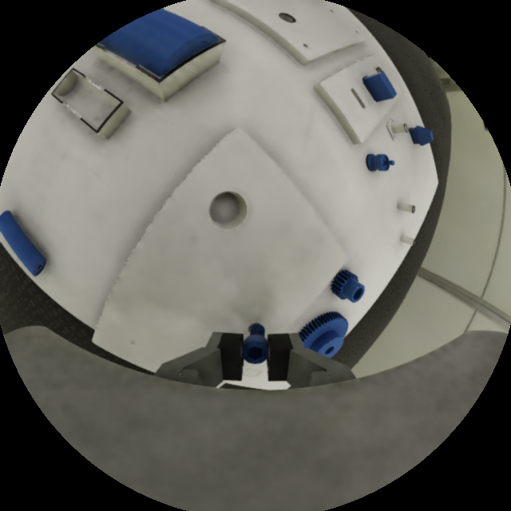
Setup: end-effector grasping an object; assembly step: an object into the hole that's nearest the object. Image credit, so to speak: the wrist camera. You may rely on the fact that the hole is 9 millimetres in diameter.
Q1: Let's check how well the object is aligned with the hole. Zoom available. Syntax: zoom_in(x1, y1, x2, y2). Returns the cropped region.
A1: zoom_in(240, 270, 340, 370)
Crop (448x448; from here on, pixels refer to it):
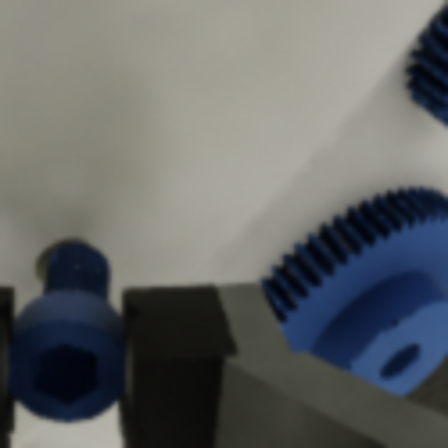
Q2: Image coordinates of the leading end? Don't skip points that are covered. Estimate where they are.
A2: [79, 269]
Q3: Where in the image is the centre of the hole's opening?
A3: [66, 263]
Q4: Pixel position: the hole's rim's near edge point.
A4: [56, 243]
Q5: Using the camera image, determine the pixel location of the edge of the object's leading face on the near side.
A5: [69, 242]
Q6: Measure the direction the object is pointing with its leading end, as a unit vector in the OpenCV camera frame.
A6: [0.06, 0.01, 1.00]
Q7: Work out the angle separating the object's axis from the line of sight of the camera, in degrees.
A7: 23
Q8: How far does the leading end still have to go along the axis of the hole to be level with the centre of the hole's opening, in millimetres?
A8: 5.4 mm
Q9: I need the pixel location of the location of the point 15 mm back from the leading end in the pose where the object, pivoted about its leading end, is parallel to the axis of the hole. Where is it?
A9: [121, 350]
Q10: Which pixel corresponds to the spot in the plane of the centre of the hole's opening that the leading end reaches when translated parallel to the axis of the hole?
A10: [66, 243]
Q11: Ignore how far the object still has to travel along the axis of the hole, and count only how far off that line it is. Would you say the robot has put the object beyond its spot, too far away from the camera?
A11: No
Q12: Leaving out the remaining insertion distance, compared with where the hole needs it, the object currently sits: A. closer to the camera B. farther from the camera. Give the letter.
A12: A
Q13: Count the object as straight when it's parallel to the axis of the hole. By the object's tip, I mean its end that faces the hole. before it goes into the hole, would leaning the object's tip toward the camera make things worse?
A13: no
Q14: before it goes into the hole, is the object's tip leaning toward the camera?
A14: no
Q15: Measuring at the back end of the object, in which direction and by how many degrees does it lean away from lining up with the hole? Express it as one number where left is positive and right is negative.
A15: +13°
